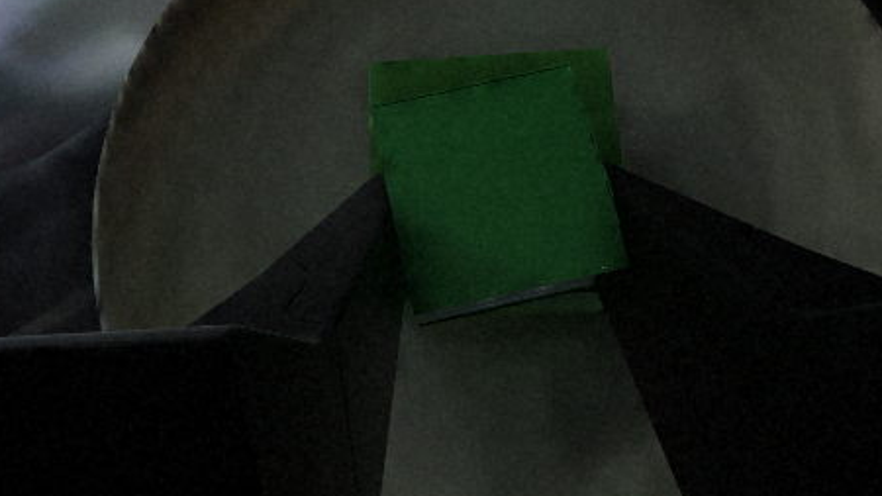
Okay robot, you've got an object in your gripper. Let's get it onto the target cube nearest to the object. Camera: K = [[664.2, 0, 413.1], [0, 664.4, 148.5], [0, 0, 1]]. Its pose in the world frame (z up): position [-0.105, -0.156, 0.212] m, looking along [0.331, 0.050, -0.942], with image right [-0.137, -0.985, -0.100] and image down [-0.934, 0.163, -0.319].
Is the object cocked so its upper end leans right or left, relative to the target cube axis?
right
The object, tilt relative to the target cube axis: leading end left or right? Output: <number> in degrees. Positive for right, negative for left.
-4
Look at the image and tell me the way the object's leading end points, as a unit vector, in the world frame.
[0.02, 0.07, -1.00]
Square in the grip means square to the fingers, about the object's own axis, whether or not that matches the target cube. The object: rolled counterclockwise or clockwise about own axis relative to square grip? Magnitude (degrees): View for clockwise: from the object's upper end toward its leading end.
counterclockwise, 10°
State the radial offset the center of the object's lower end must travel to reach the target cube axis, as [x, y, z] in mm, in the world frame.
[11.7, -4.3, 0.0]
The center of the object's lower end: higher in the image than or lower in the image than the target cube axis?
lower
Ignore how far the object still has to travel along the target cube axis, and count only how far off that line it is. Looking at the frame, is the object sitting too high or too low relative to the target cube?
Too low
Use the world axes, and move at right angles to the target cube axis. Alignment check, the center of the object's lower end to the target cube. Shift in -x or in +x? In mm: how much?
+x, 11.7 mm
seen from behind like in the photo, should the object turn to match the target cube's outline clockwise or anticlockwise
clockwise
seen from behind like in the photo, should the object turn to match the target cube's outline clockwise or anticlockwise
clockwise
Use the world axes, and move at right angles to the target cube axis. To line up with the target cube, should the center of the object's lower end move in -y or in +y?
-y
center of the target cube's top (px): (494, 167)
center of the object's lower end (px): (482, 224)
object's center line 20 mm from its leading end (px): (491, 198)
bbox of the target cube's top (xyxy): [369, 45, 640, 299]
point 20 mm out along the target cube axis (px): (495, 131)
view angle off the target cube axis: 17°
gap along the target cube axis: 3.6 mm
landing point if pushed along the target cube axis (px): (482, 228)
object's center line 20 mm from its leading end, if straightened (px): (482, 197)
